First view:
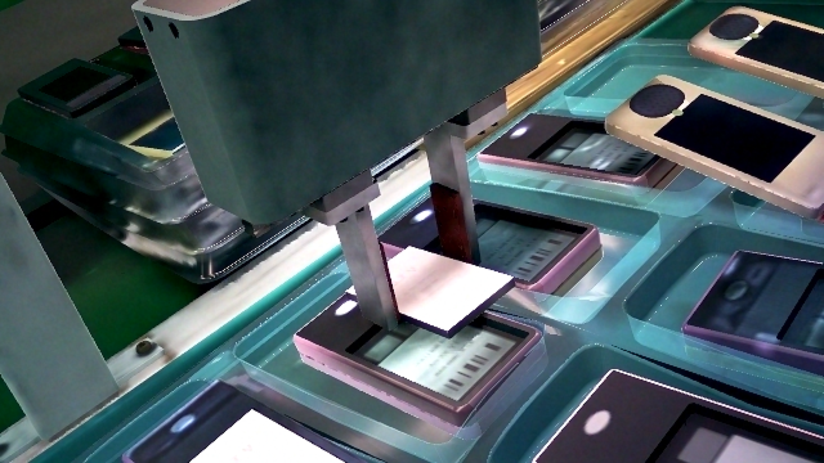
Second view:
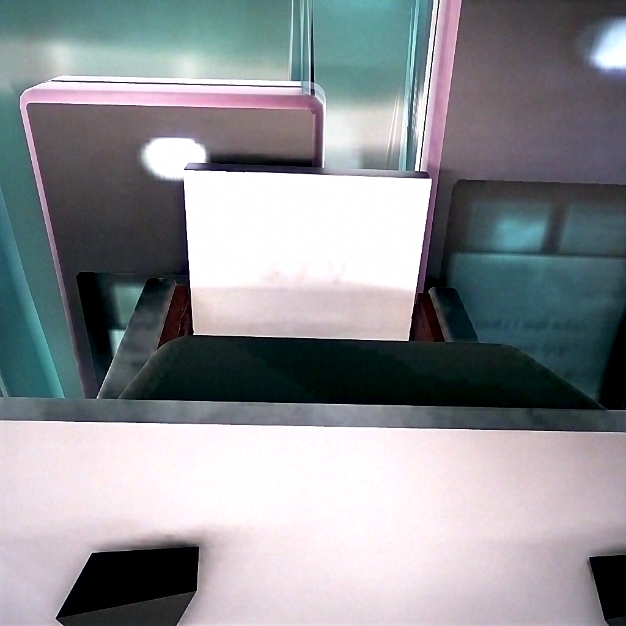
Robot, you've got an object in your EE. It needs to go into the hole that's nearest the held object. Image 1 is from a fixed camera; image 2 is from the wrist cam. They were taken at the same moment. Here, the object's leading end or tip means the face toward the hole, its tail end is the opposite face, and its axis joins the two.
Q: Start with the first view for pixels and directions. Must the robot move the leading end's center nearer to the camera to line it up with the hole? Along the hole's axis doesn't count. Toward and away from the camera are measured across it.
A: yes

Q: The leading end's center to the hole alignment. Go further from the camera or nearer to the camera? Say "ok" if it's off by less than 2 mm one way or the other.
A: nearer

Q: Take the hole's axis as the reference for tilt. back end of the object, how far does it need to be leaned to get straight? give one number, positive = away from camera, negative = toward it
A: -2°

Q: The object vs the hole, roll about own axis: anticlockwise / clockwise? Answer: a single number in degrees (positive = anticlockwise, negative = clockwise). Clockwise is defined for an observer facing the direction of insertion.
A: -1

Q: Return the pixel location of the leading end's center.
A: [429, 292]

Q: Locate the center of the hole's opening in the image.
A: [433, 342]

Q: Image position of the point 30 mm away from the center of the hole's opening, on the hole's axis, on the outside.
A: [412, 284]

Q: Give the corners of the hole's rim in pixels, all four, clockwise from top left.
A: [342, 350], [412, 291], [531, 332], [460, 403]

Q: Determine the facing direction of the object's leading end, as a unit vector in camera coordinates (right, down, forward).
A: [0.26, 0.85, 0.45]

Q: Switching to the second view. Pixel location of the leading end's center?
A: [301, 332]

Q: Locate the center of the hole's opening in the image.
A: [199, 412]

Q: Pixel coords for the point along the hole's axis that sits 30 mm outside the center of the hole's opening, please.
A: [166, 519]

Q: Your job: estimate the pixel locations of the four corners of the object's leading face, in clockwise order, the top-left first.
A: [187, 161], [427, 171], [386, 459], [204, 456]

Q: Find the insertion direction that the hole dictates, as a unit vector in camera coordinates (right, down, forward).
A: [0.03, -0.50, 0.86]

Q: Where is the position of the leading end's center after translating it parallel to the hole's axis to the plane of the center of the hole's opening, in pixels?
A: [301, 326]

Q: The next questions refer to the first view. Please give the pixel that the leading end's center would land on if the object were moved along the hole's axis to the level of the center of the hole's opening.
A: [430, 296]

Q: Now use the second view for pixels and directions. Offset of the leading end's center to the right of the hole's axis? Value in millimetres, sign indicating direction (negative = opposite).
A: 17.6

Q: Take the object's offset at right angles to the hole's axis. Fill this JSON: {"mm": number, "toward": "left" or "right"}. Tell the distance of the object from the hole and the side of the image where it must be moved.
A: {"mm": 17.6, "toward": "left"}

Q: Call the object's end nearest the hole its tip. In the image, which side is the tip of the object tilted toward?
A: Left

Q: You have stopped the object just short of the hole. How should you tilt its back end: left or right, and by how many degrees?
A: Left, 3°
